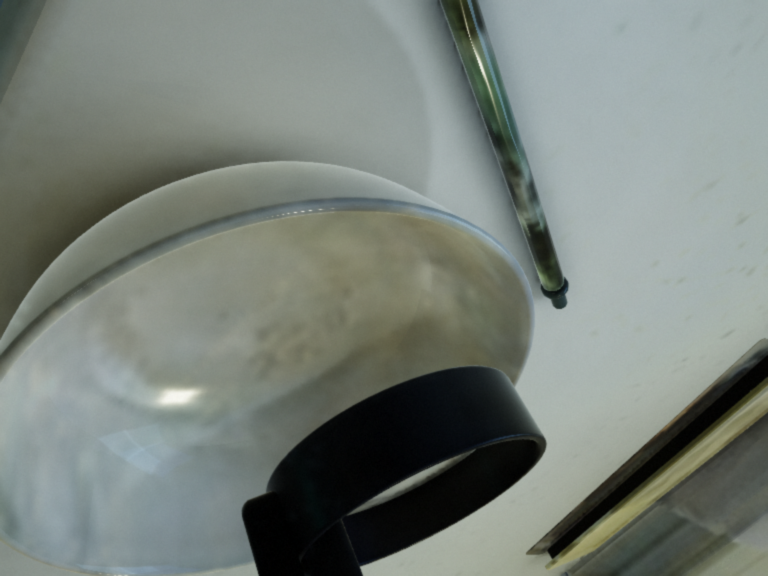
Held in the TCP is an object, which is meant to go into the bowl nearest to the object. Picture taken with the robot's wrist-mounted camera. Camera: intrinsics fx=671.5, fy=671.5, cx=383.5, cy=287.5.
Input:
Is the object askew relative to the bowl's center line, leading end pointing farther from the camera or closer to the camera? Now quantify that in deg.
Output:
11 degrees closer

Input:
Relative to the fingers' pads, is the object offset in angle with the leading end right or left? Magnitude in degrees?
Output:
2 degrees left

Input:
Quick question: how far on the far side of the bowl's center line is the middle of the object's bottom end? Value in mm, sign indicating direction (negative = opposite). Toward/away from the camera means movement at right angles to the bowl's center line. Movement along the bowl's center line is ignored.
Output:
-32.1

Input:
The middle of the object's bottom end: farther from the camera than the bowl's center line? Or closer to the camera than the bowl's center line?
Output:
closer

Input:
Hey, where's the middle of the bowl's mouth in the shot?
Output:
(285, 428)

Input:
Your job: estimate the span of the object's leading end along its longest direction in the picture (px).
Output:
270

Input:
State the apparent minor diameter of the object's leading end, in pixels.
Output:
88

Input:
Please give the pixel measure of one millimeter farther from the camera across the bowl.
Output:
2.2

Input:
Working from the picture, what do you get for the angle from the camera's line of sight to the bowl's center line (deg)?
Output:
57

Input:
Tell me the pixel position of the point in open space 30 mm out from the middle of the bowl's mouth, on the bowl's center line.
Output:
(326, 534)

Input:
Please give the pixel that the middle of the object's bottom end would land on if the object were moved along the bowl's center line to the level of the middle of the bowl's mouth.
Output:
(330, 319)

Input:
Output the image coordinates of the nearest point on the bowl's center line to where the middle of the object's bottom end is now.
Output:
(331, 548)
